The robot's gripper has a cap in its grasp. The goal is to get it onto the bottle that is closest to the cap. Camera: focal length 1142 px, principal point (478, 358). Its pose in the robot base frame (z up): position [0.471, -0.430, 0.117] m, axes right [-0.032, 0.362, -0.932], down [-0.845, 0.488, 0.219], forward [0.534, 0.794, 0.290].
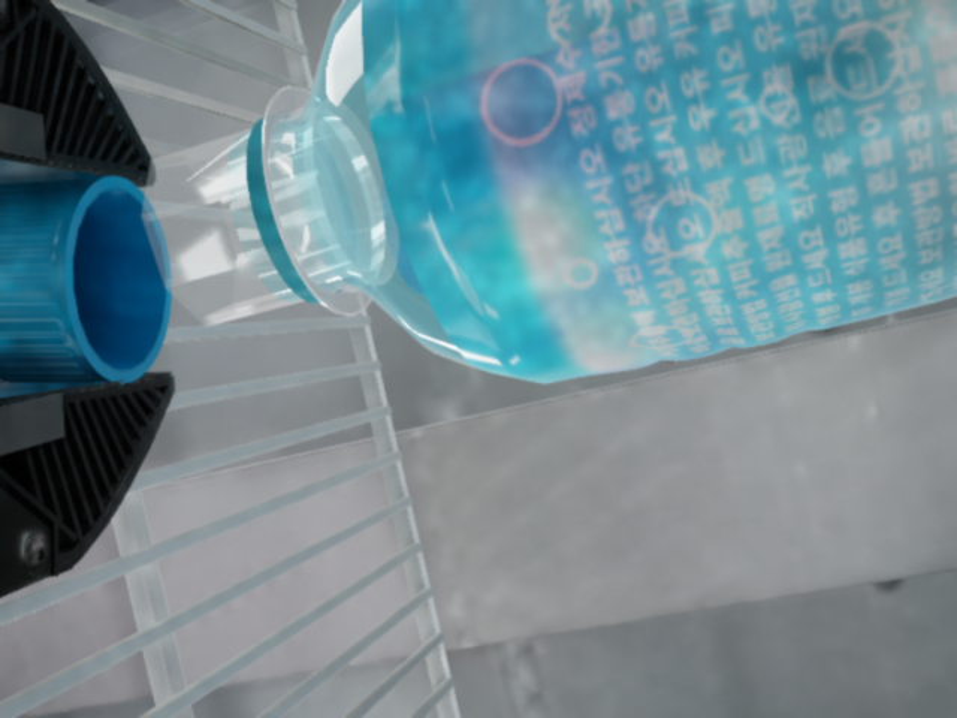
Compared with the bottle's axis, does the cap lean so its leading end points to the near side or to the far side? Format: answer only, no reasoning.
Far side

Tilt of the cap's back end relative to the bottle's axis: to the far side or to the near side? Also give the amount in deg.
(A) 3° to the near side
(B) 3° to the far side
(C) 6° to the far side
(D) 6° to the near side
A

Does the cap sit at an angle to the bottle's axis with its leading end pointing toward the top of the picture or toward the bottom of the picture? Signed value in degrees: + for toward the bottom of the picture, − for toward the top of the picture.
13

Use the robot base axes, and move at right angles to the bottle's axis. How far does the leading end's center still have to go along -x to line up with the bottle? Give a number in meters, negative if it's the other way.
0.0011

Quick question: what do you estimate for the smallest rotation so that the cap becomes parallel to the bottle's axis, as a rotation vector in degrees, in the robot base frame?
[-11, -7, 0]

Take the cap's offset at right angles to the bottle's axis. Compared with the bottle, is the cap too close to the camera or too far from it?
Too far

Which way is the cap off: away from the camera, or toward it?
away

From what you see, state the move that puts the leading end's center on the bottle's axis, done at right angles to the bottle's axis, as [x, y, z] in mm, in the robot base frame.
[-1.1, -5.3, 0.0]
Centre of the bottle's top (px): (195, 239)
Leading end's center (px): (123, 280)
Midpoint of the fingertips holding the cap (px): (90, 281)
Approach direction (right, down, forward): [0.93, -0.22, -0.29]
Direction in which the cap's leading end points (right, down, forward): [0.98, -0.02, -0.20]
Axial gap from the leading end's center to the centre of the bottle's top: 0.0162 m
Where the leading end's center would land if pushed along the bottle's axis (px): (215, 254)
